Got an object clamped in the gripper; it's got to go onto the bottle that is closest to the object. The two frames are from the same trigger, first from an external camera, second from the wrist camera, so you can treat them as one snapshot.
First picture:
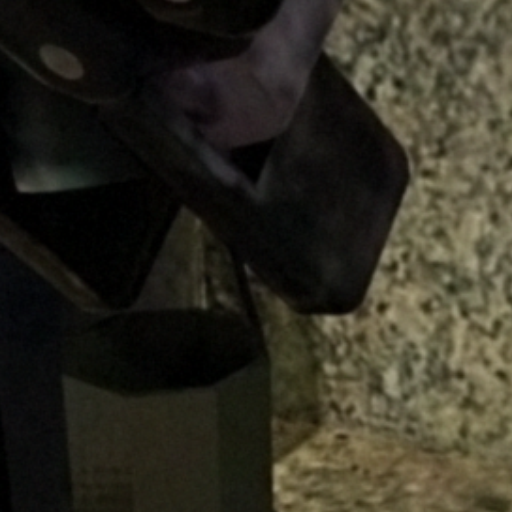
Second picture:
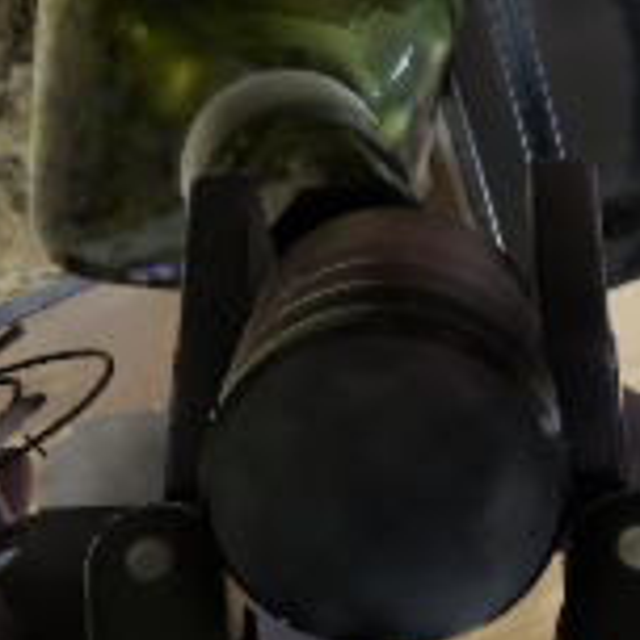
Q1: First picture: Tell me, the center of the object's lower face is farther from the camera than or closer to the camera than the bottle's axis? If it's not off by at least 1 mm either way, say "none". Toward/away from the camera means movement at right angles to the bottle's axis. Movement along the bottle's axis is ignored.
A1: none

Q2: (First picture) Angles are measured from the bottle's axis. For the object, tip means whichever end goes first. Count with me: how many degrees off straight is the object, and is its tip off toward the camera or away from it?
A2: 12 degrees, toward the camera.

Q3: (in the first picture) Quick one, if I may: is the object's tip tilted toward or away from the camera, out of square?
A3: Toward

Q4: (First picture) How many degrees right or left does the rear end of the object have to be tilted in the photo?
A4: 10° right.
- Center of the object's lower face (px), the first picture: [155, 160]
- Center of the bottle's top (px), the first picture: [165, 349]
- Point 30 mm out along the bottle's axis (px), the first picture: [151, 97]
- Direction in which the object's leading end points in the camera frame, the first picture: [0.18, 0.94, 0.30]
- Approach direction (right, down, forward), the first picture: [-0.01, 0.88, 0.47]
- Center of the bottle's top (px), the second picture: [351, 276]
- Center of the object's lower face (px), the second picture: [396, 346]
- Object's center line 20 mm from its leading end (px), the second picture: [390, 426]
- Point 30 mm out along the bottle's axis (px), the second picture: [413, 373]
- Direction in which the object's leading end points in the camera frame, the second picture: [0.01, -0.36, 0.93]
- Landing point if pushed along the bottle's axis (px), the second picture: [351, 276]
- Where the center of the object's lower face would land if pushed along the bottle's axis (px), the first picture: [165, 349]
